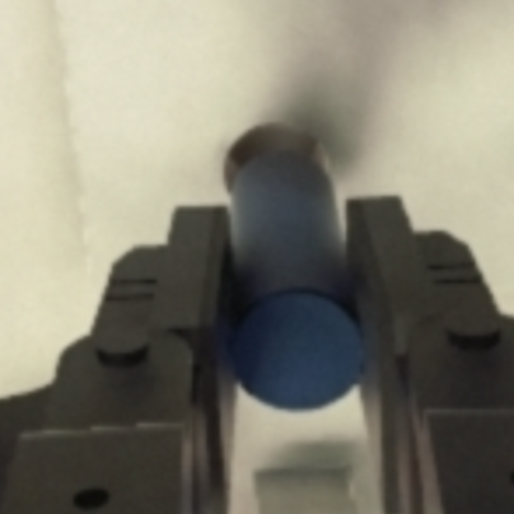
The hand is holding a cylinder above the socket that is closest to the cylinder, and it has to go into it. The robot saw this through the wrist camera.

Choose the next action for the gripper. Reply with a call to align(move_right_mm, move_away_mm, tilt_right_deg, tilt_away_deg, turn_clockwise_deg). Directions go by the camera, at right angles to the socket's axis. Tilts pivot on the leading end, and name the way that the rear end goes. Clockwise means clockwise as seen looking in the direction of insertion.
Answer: align(-0.6, -1.9, 0, 11, 0)

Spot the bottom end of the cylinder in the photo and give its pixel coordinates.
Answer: (283, 198)

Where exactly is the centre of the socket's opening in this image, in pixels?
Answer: (276, 172)

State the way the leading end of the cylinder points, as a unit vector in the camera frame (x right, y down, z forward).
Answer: [0.00, -0.24, 0.97]

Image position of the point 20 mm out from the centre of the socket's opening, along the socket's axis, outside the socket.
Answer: (283, 244)

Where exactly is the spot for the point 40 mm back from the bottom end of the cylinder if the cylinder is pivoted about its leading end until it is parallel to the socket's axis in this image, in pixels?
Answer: (301, 369)
